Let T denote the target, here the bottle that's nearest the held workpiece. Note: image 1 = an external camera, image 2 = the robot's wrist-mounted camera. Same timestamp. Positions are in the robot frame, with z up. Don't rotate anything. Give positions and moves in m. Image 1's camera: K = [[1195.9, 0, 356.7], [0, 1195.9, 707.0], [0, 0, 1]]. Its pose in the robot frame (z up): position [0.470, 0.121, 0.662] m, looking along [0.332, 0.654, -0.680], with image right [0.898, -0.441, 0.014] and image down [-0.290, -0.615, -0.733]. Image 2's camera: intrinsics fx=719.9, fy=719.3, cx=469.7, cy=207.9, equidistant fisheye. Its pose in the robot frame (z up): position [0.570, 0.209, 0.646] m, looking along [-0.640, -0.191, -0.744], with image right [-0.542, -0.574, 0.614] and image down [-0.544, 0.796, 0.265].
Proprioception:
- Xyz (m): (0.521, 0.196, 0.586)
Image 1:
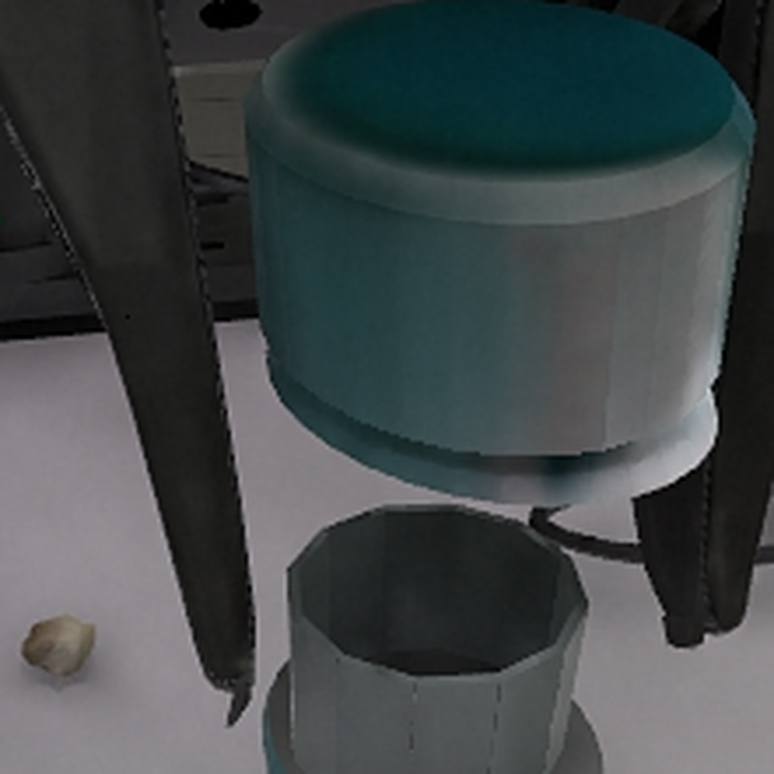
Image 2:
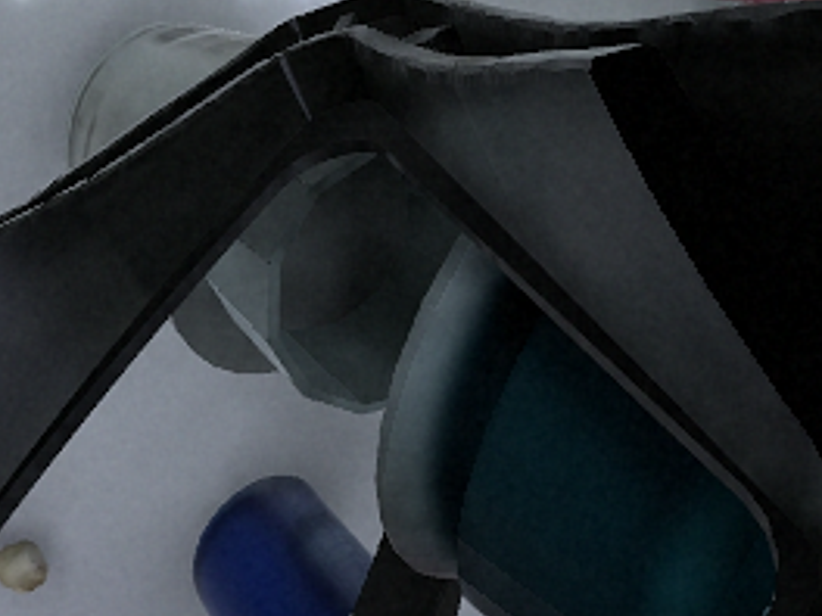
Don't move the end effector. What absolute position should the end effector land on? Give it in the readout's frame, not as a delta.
(0.521, 0.196, 0.586)
